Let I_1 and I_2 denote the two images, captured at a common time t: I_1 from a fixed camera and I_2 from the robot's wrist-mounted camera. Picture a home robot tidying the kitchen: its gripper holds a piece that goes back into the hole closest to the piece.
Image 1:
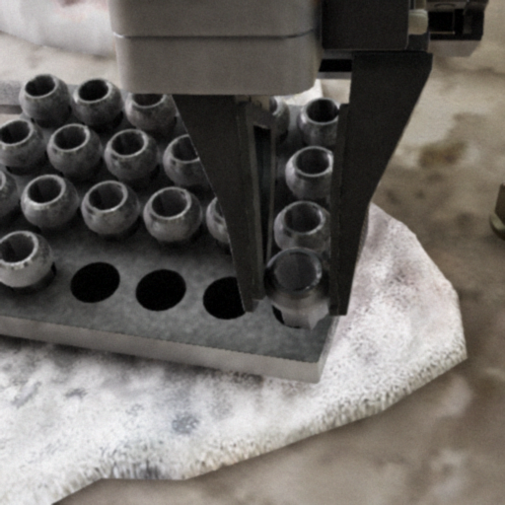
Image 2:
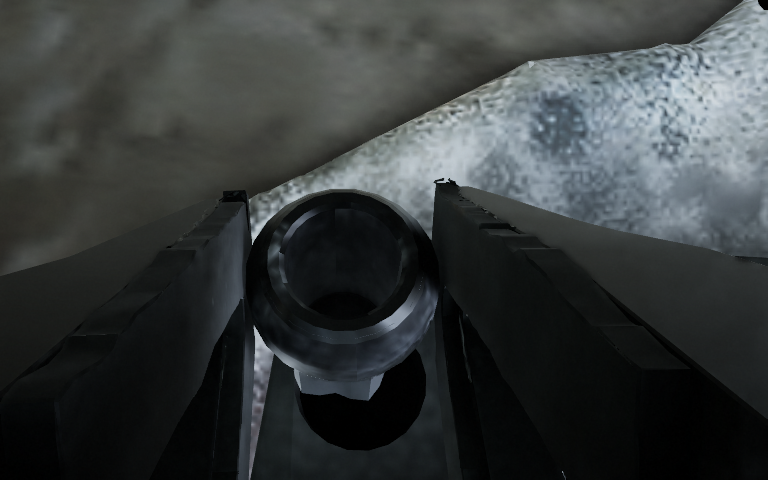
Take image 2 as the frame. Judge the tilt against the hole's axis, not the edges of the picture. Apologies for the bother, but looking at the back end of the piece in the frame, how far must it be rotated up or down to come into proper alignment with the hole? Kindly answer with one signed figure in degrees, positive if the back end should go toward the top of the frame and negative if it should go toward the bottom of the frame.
-10°
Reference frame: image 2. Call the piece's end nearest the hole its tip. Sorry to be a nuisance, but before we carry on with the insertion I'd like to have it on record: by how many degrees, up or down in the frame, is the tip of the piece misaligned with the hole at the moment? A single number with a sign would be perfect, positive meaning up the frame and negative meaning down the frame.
-10°
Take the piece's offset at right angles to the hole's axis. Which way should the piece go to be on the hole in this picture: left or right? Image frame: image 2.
right
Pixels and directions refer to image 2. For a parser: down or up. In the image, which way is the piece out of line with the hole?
up
